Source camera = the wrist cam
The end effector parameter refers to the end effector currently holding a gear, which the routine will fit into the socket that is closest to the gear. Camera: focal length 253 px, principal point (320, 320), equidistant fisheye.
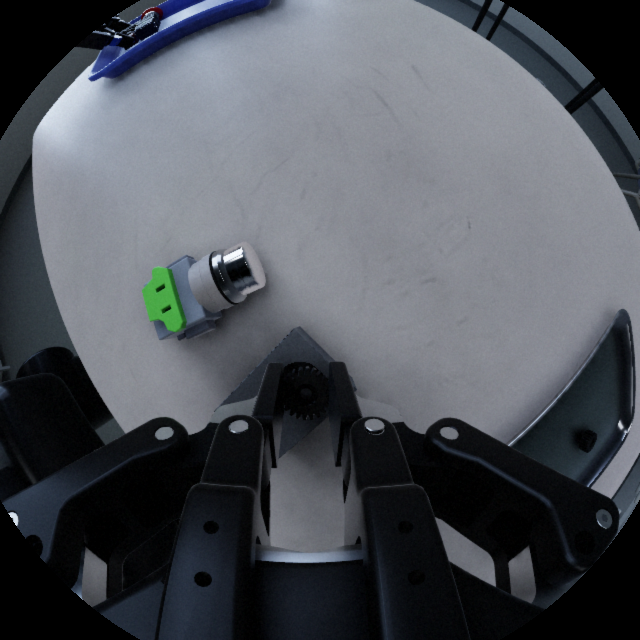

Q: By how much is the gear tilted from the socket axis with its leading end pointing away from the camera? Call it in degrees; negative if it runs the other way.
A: +8
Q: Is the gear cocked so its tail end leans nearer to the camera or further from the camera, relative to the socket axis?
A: nearer
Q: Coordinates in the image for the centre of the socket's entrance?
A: (300, 385)
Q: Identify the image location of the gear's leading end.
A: (306, 390)
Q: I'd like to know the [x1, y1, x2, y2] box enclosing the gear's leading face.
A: [281, 366, 330, 413]
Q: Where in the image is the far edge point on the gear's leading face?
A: (298, 412)
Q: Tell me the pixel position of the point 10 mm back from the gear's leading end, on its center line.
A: (306, 394)
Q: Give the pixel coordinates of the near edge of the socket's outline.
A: (308, 363)
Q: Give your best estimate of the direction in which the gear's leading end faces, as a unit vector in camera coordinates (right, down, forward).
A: [-0.05, 0.11, 0.99]
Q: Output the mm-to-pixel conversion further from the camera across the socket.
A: 2.0
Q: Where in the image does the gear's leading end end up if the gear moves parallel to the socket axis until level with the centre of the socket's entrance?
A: (307, 386)
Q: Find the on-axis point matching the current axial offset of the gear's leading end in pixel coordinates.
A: (299, 389)
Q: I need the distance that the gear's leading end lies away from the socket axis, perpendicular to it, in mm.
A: 3.0 mm
